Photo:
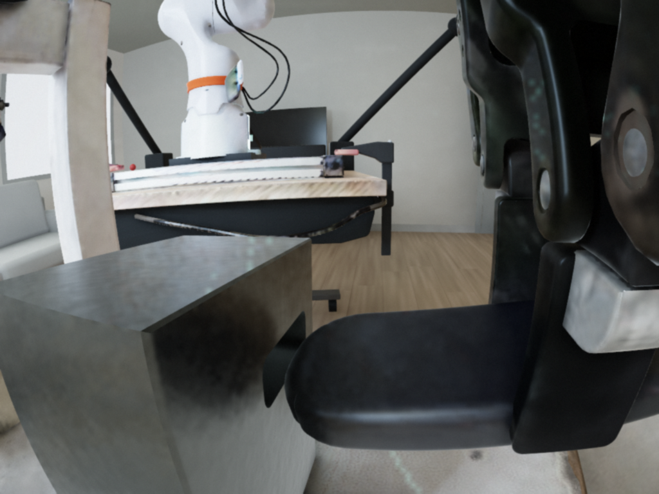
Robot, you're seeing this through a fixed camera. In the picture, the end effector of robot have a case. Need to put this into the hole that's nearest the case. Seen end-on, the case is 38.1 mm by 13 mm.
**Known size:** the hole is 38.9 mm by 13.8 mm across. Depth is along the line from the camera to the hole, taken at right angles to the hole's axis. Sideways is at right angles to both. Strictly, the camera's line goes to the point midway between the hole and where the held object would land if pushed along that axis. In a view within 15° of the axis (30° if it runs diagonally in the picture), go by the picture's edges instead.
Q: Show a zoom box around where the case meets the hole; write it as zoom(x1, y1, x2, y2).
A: zoom(200, 114, 580, 494)
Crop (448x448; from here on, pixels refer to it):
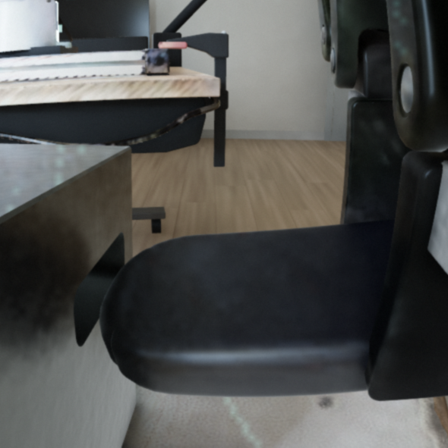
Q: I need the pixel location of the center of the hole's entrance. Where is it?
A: (104, 282)
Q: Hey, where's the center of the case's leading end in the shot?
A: (111, 305)
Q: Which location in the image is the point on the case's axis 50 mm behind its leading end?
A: (358, 298)
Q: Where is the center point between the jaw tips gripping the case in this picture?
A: (397, 311)
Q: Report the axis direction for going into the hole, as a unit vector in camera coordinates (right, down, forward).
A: [-0.98, -0.03, 0.18]
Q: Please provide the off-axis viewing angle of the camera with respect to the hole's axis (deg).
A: 74°
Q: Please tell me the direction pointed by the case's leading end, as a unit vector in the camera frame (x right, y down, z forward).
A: [-0.95, 0.09, 0.30]
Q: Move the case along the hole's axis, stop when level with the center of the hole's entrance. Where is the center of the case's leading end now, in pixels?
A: (93, 302)
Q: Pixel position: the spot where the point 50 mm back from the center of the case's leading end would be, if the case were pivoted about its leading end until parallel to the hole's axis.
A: (349, 315)
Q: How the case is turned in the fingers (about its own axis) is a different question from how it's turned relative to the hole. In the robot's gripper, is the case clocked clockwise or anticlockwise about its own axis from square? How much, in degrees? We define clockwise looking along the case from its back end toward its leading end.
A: anticlockwise, 7°
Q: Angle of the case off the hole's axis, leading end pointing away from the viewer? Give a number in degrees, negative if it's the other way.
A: 9
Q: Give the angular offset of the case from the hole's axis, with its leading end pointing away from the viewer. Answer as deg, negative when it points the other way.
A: 9
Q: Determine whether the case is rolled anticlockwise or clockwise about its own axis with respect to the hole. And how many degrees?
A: anticlockwise, 14°
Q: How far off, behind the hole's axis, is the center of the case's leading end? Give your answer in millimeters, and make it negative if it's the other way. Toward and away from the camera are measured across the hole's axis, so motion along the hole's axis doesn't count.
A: -6.6
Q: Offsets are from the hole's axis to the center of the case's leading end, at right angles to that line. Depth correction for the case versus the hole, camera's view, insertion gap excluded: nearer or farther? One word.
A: farther
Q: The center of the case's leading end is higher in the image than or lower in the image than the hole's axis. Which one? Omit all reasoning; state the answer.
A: lower
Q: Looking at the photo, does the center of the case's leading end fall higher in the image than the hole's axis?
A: no
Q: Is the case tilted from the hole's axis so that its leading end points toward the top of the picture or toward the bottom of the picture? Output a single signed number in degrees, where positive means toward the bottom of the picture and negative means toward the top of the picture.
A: 4
